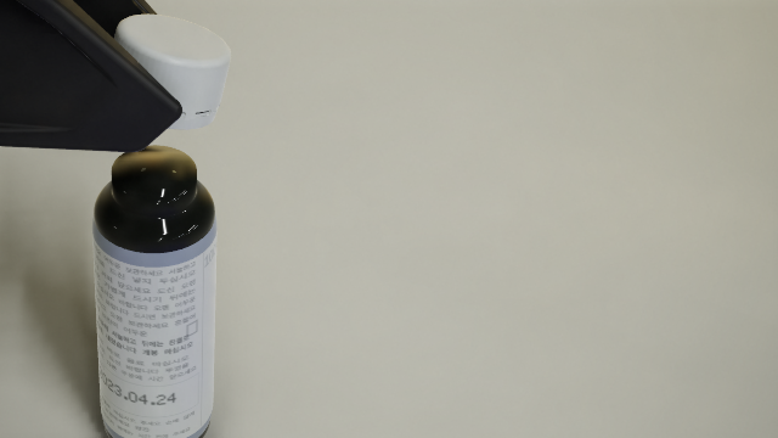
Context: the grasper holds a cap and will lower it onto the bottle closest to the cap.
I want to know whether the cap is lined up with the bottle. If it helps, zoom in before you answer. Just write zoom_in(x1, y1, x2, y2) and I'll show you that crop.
zoom_in(50, 0, 330, 280)
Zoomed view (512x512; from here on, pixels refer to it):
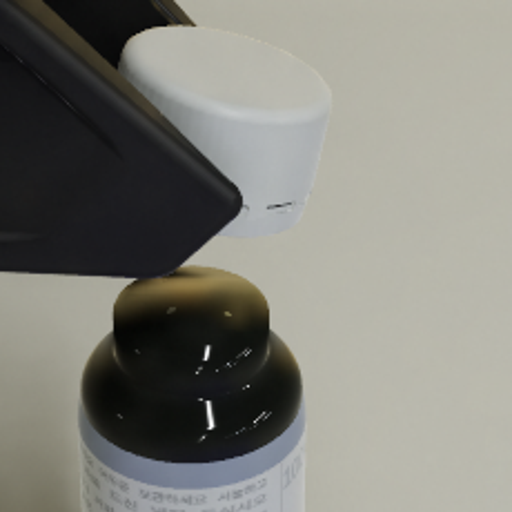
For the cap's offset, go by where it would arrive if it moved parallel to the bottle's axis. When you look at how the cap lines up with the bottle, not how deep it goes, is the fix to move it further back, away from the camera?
No
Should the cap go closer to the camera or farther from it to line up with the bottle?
Closer
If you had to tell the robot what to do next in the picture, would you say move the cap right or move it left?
I'd say move it left.
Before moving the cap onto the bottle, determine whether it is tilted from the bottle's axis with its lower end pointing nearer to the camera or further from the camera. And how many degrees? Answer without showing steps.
nearer, 10.5°
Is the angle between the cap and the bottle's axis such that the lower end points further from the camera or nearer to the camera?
nearer
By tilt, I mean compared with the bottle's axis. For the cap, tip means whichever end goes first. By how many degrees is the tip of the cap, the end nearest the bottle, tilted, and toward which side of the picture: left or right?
13.3° to the left
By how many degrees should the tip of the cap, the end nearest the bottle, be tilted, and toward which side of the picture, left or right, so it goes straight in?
13.3° to the right
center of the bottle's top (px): (191, 311)
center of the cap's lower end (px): (200, 189)
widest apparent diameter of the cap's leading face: 212 px
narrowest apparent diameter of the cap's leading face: 84 px
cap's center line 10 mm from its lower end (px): (223, 99)
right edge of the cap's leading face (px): (303, 211)
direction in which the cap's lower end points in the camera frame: [-0.29, 0.85, 0.43]
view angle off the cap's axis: 66.3°
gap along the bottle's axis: 13.2 mm
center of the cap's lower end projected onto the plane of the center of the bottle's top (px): (202, 293)
